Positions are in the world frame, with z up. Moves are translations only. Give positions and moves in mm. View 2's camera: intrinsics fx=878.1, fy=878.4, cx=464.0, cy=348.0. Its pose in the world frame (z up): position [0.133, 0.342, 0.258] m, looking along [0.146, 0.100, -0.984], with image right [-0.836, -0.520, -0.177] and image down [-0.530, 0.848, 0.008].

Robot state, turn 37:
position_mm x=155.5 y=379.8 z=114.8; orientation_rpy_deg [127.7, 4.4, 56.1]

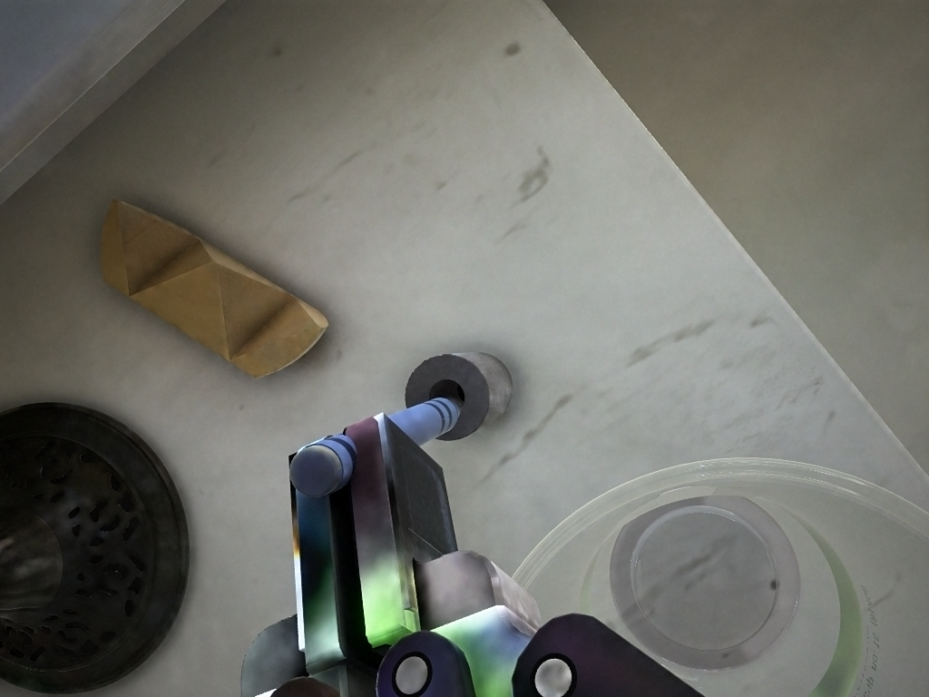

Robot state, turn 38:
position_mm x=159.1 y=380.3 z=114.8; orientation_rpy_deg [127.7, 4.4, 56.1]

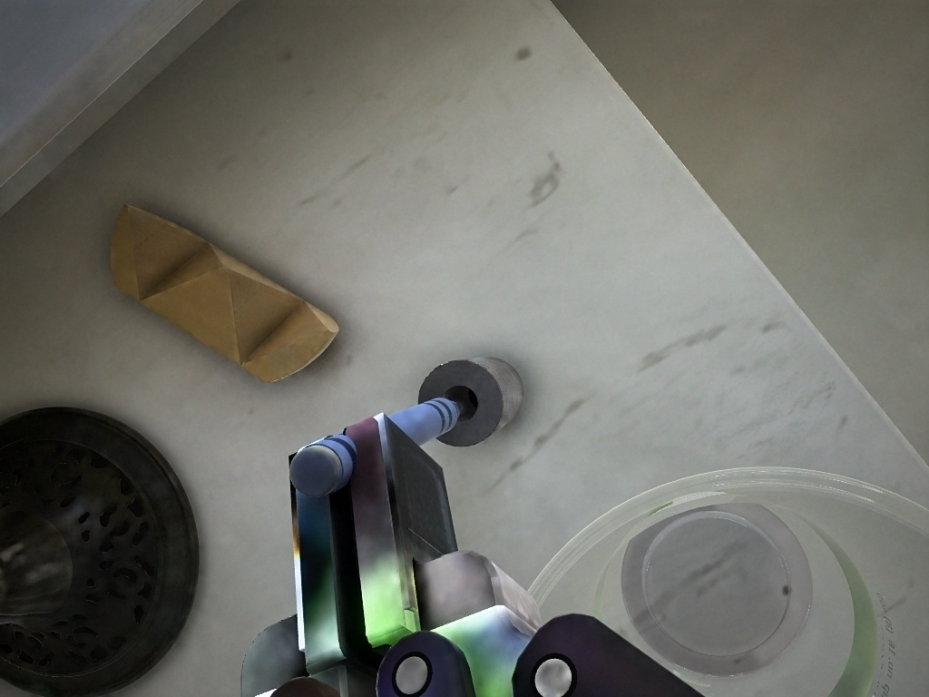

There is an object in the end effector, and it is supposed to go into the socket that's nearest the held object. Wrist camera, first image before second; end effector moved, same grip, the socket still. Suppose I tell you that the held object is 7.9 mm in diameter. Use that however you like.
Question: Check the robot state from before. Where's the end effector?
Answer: x=159.1 y=380.3 z=114.8
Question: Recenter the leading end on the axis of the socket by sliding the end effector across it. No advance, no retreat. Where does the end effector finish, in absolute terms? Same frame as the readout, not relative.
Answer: x=159.5 y=379.6 z=114.8
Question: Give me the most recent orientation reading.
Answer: [127.7, 4.4, 56.1]
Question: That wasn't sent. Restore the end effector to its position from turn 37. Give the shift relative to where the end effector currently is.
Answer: x=-3.6 y=-0.5 z=0.0
